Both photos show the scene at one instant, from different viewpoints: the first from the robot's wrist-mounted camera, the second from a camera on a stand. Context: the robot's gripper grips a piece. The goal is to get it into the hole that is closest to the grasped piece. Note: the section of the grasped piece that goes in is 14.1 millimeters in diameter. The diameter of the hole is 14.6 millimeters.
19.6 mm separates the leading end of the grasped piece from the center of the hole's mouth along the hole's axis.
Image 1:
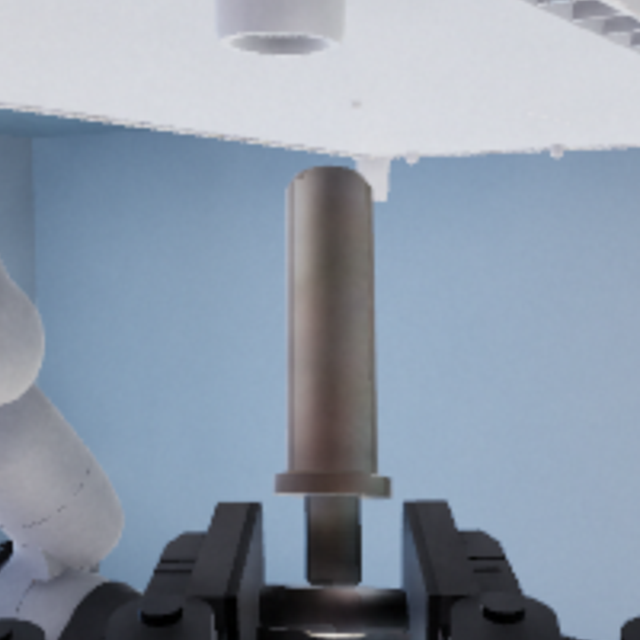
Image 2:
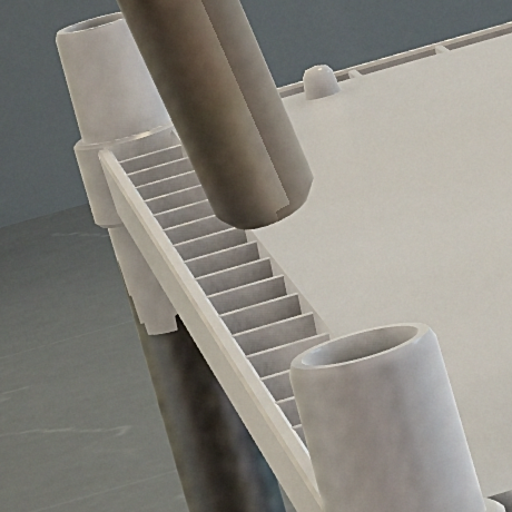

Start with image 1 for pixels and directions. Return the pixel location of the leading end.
(329, 175)

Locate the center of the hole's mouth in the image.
(279, 44)

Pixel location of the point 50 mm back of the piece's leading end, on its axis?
(321, 489)

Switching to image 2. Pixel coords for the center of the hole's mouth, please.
(359, 345)

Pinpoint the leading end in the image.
(270, 211)

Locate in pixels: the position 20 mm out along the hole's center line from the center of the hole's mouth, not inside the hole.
(320, 200)

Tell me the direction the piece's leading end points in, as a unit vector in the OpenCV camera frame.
[0.33, 0.84, 0.42]

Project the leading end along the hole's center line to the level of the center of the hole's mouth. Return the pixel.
(309, 352)

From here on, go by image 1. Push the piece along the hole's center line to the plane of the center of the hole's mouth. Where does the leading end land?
(332, 46)

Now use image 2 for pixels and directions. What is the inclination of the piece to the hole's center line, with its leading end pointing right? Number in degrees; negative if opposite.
+7

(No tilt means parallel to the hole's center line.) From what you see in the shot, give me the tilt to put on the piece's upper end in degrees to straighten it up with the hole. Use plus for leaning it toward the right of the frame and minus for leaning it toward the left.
7°

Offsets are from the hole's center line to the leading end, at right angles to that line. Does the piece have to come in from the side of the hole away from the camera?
Yes

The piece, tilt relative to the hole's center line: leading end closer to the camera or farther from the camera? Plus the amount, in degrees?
farther, 11 degrees

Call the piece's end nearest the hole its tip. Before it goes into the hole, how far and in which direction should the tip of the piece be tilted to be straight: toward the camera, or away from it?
11° toward the camera
